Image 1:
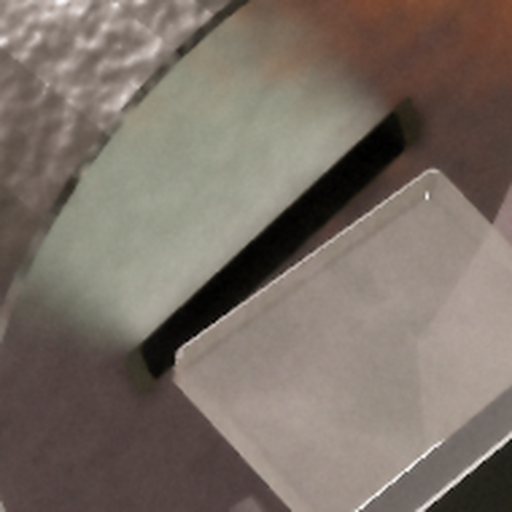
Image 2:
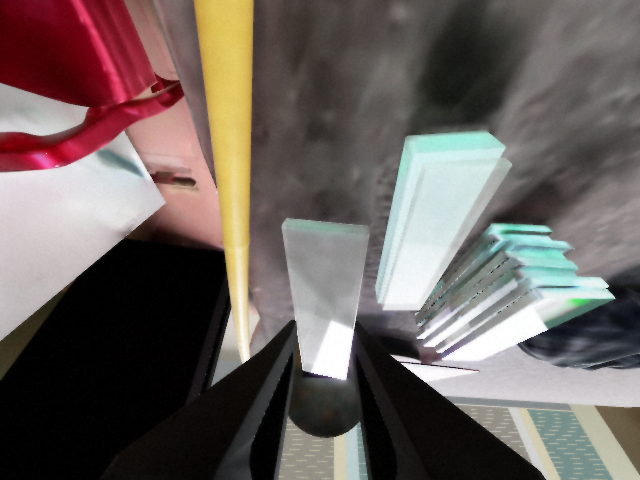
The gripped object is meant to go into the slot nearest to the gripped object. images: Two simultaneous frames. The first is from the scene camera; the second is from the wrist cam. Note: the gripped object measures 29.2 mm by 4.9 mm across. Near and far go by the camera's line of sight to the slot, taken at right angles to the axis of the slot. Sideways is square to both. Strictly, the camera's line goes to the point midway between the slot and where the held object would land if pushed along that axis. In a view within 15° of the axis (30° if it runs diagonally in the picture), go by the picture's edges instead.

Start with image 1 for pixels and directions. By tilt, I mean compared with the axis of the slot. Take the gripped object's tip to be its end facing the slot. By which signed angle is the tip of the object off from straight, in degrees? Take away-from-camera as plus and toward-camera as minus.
-10°
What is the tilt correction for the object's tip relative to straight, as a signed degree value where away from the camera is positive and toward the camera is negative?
+10°
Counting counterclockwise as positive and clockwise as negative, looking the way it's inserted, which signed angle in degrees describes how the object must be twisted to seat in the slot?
9°
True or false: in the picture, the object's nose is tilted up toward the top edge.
True
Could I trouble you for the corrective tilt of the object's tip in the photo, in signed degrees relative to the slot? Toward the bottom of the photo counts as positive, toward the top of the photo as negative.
+7°
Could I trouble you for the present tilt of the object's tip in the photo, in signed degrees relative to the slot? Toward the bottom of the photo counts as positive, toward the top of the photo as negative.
-7°
